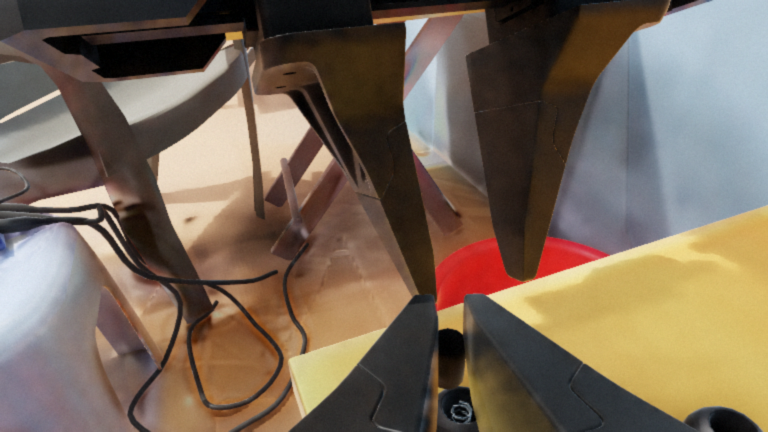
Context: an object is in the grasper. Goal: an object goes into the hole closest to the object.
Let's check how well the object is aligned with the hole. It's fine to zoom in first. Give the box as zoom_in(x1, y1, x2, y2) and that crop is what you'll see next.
zoom_in(370, 292, 510, 432)
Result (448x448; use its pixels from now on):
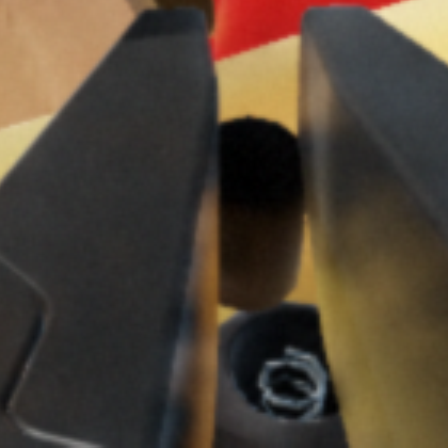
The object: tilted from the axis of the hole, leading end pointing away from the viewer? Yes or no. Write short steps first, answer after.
If it were straight, the object would be seen about 41° from end-on
It's seen about 32° from end-on
Its upper end leans 41 - 32 = 9° toward the viewer, so its leading end points away from the viewer
Final answer: Yes
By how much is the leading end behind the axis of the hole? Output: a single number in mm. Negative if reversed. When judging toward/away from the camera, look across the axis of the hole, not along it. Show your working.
Leading end at (245, 266), hole at (294, 363)
Gap along the axis ≈ 7.9 mm
Pushed straight in, it lands at (242, 340)
Its miss has a component of 17.9 px away from the viewer
Scale that way ≈ 11.47 px/mm
Offset = 17.9 / 11.47 = 1.6 mm
Final answer: 1.6
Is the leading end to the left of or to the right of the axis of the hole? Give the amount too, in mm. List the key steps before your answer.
Leading end at (245, 266), hole at (294, 363)
Gap along the axis ≈ 7.9 mm
Pushed straight in, it lands at (242, 340)
Its miss has a component of 53.2 px to the left
Scale that way ≈ 13.98 px/mm
Offset = 53.2 / 13.98 = 3.8 mm
Final answer: Left, 3.8 mm
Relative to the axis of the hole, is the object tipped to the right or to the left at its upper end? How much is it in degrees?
Right, 1°
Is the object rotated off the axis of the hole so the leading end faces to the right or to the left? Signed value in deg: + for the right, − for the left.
-1
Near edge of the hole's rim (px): (292, 419)
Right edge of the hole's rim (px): (359, 370)
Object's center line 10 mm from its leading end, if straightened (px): (249, 165)
